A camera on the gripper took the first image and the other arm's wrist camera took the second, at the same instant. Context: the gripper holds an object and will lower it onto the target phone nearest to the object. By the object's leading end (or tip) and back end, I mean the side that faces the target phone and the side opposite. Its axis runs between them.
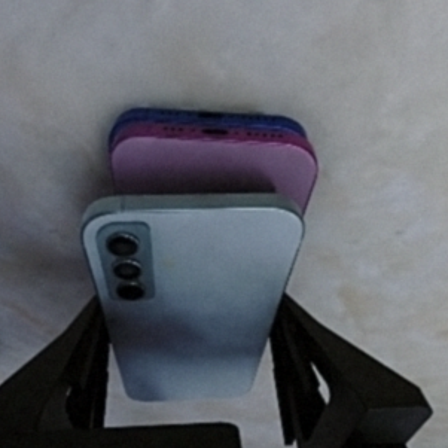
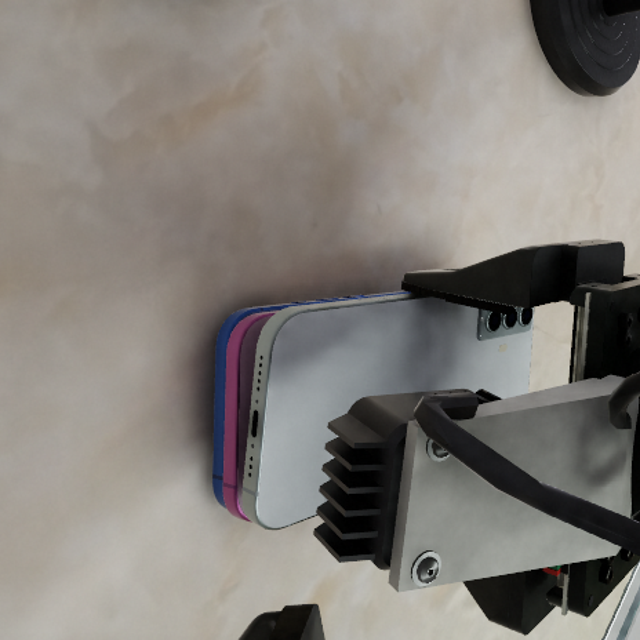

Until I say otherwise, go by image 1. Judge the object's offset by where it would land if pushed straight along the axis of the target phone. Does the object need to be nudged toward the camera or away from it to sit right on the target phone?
Toward it
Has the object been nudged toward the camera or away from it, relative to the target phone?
Away from it
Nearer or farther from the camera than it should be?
farther
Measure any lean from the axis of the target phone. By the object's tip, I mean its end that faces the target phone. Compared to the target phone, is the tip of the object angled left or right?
Left.
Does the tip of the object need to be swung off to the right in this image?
Yes.
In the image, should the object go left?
No
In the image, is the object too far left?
Yes
